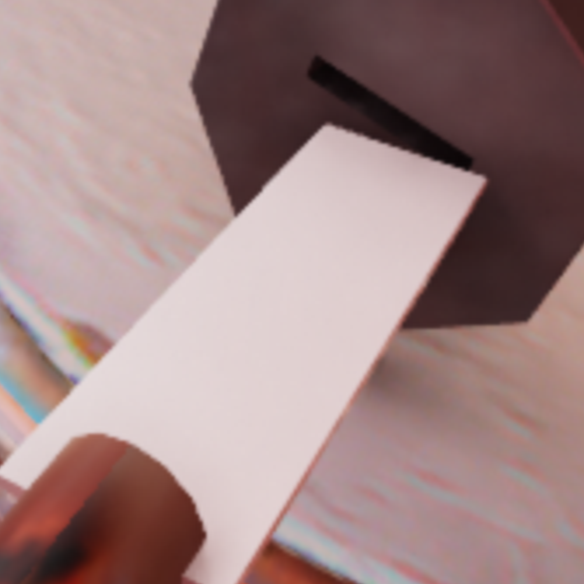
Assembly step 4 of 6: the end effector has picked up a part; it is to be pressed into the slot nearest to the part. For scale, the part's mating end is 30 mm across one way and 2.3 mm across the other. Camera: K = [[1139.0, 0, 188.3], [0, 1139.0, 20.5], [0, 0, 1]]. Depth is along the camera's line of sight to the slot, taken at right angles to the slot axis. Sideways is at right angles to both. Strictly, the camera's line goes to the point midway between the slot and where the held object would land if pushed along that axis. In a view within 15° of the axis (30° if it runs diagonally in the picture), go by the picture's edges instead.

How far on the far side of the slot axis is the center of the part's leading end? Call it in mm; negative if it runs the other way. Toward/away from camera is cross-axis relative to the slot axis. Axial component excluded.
1.4

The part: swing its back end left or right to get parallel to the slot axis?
Left

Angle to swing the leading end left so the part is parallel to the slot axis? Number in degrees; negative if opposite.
-3

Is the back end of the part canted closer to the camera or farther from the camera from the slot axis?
Closer

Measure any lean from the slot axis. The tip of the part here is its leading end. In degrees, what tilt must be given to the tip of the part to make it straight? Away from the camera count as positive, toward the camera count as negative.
-7°

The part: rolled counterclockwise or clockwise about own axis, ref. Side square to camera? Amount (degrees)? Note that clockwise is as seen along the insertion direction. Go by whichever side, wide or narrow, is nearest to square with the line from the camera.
Counterclockwise, 22°

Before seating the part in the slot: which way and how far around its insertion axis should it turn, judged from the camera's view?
clockwise 15°

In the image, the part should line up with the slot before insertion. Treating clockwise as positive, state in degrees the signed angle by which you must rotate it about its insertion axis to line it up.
+15°
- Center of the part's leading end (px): (402, 154)
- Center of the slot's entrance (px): (387, 116)
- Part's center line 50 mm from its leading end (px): (280, 316)
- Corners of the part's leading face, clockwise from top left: (324, 123), (487, 178), (485, 188), (323, 132)
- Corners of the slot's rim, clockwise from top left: (315, 54), (474, 159), (461, 181), (305, 76)
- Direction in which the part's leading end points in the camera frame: [0.49, -0.36, 0.79]
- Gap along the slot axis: 3.1 mm
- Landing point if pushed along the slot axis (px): (410, 146)
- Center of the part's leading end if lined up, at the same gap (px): (379, 124)
